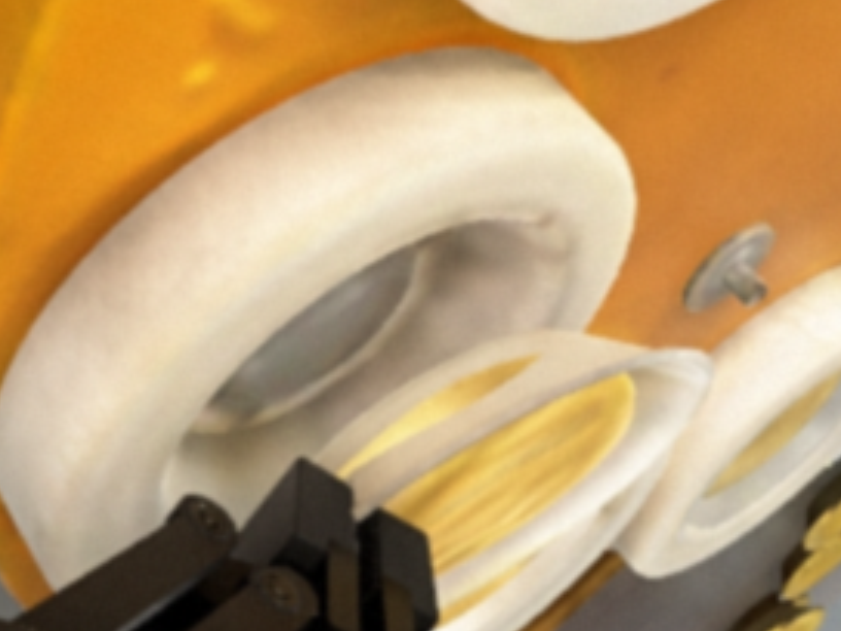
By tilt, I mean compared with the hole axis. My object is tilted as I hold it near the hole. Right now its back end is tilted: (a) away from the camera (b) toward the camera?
a
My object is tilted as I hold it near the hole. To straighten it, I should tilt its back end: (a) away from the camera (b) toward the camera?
b
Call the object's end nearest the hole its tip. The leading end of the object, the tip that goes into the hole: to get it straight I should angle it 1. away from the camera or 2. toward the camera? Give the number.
1
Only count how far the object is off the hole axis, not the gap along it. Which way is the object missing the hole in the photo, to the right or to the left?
It's missing it to the right.
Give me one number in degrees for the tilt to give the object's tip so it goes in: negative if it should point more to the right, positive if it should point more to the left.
+6°
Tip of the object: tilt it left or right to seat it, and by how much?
Left by 6°
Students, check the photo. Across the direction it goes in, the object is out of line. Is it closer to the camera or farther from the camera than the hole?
Closer
